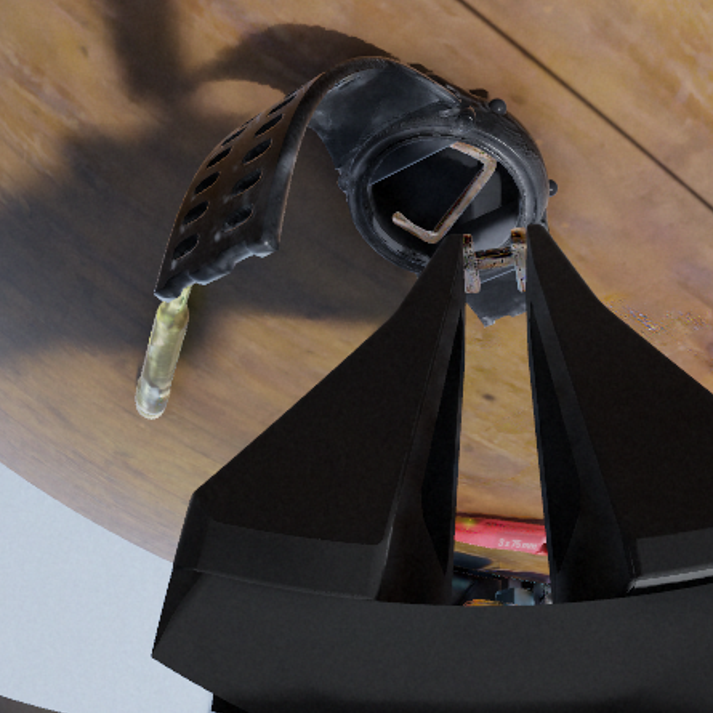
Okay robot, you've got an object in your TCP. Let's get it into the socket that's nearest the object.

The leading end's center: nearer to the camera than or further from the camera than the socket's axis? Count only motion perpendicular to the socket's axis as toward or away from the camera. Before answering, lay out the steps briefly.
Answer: Leading end at [495, 258], socket at [442, 208]
Gap along the axis ≈ 17.1 mm
Pushed straight in, it lands at [497, 208]
Its miss has a component of 6.0 px nearer to the camera
Scale that way ≈ 3.52 px/mm
Offset = 6.0 / 3.52 = 1.7 mm
Answer: nearer
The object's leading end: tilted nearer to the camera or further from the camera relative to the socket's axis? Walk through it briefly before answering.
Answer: Leading end at [495, 258]
10 mm back along its center line: [495, 288]
If it were straight, that would be at [493, 293]
The difference has a component of 4.9 px nearer to the camera
At about 3.73 px/mm, that's 4.9 / 3.73 = 1.3 mm
Its back end leans asin(1.3 / 10) = 7° that way, so its leading end points further from the camera
Answer: further
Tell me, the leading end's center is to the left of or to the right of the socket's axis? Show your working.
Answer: Leading end at [495, 258], socket at [442, 208]
Gap along the axis ≈ 17.1 mm
Pushed straight in, it lands at [497, 208]
Its miss has a component of 54.8 px to the right
Scale that way ≈ 4.41 px/mm
Offset = 54.8 / 4.41 = 12.4 mm
Answer: right
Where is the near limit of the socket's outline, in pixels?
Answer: [448, 139]
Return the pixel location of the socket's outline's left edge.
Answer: [365, 197]
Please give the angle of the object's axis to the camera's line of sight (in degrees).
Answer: 34°
